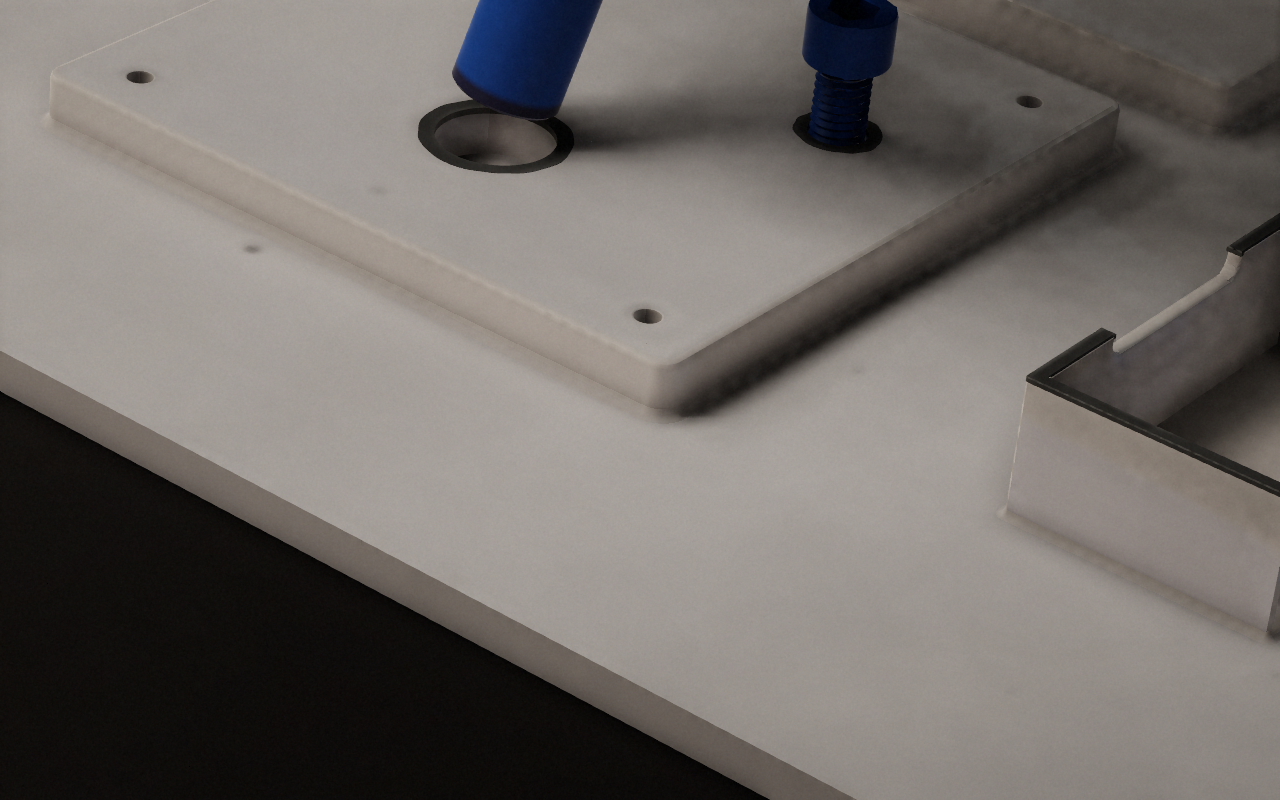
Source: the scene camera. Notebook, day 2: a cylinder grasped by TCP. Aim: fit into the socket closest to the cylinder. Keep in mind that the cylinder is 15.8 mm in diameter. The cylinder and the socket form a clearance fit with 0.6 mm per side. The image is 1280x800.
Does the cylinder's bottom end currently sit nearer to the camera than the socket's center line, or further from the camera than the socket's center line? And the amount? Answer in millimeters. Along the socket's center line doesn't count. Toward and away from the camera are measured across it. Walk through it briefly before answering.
Lower end at (504, 93), socket at (495, 136)
Gap along the axis ≈ 5.6 mm
Pushed straight in, it lands at (501, 129)
Its miss has a component of 7.3 px further from the camera
Scale that way ≈ 3.33 px/mm
Offset = 7.3 / 3.33 = 2.2 mm
Answer: 2.2 mm further
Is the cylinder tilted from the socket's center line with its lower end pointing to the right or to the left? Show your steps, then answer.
Lower end at (504, 93)
10 mm back along its center line: (529, 30)
If it were straight, that would be at (510, 28)
The difference has a component of 19.2 px to the right
At about 7.28 px/mm, that's 19.2 / 7.28 = 2.6 mm
Its top leans asin(2.6 / 10) = 15° that way, so its lower end points to the left
Answer: Left
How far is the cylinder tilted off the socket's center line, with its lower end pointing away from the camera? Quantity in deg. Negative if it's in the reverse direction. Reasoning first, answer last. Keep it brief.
If it were straight, the cylinder would be seen about 63° from end-on
It's seen about 69° from end-on
Its top leans 69 - 63 = 6° further from the camera, so its lower end points nearer to the camera
Answer: -6
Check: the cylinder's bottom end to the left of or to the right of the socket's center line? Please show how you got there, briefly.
Lower end at (504, 93), socket at (495, 136)
Gap along the axis ≈ 5.6 mm
Pushed straight in, it lands at (501, 129)
Its miss has a component of 4.8 px to the right
Scale that way ≈ 7.2 px/mm
Offset = 4.8 / 7.2 = 0.7 mm
Answer: Right
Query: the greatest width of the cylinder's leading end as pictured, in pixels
113
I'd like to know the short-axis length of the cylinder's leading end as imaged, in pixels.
41
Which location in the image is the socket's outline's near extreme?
(493, 165)
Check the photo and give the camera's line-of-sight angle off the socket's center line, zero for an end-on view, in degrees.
62
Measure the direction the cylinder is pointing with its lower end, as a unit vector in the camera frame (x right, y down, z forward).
[-0.35, 0.84, 0.41]
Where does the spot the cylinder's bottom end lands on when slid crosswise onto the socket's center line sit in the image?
(499, 100)
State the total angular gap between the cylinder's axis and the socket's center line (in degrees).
16
